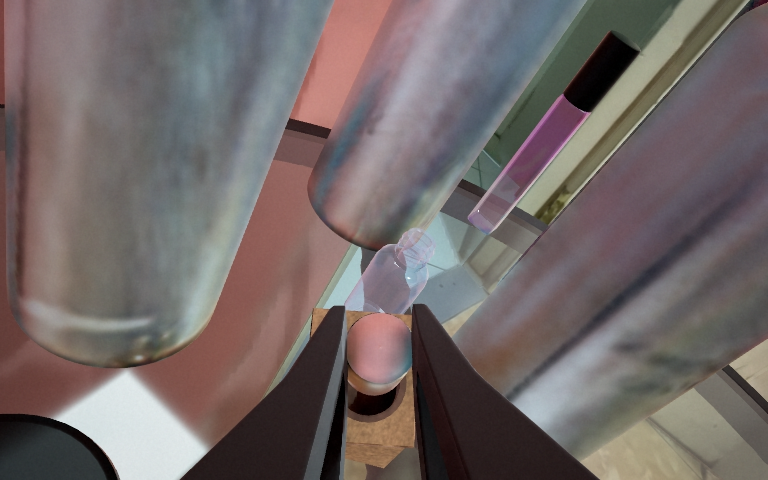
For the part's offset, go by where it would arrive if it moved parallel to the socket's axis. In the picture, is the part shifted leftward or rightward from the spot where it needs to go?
It's shifted rightward.
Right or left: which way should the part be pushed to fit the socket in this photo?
It should be pushed to the left.
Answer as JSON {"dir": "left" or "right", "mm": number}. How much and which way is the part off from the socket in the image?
{"dir": "right", "mm": 0.9}
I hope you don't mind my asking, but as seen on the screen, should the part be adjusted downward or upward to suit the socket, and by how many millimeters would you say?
Downward, 2.9 mm
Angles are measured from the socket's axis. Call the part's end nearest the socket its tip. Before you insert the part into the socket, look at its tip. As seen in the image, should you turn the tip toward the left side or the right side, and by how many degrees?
The right side, 2 degrees
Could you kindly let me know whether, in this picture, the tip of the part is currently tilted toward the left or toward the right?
The tip is tilted toward the left.
